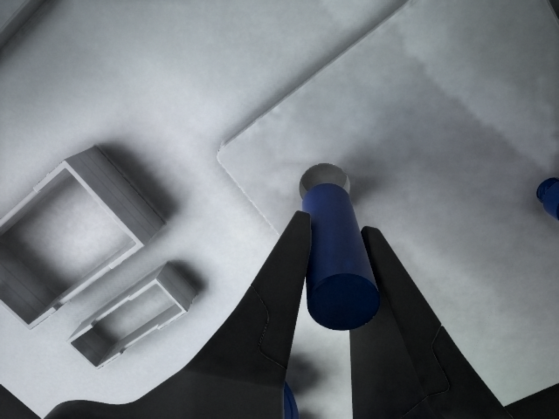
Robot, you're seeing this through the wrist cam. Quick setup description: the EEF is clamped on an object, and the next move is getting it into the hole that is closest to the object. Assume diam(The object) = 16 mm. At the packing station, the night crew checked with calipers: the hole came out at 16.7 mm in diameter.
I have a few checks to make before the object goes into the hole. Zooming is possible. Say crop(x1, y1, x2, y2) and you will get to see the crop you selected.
crop(260, 90, 470, 300)
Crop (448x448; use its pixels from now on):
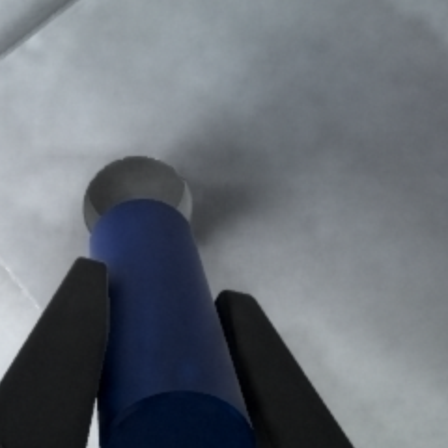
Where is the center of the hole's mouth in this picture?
(137,208)
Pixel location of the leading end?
(141,245)
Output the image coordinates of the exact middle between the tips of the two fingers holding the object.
(141,299)
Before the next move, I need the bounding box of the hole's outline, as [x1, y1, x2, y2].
[84, 157, 190, 257]
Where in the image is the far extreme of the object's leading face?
(144,290)
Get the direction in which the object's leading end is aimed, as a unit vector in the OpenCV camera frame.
[0.03, -0.45, 0.89]
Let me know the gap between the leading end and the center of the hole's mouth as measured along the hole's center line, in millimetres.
6.1
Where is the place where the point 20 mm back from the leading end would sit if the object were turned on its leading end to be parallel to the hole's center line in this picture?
(145,298)
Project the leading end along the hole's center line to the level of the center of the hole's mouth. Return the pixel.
(140,232)
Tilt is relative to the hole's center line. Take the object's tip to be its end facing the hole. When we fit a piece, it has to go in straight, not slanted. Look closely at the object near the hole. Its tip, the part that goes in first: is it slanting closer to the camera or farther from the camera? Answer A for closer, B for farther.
A
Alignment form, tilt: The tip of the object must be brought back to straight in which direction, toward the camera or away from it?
The tip must be brought back 6° away from the camera.
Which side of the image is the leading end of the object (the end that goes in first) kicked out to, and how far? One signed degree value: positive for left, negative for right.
3°
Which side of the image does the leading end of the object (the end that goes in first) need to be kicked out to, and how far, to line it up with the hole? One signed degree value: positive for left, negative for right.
-3°
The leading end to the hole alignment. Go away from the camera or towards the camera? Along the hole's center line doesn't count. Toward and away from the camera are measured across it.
Towards
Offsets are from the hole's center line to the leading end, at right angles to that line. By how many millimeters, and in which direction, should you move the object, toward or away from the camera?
4.0 mm toward the camera
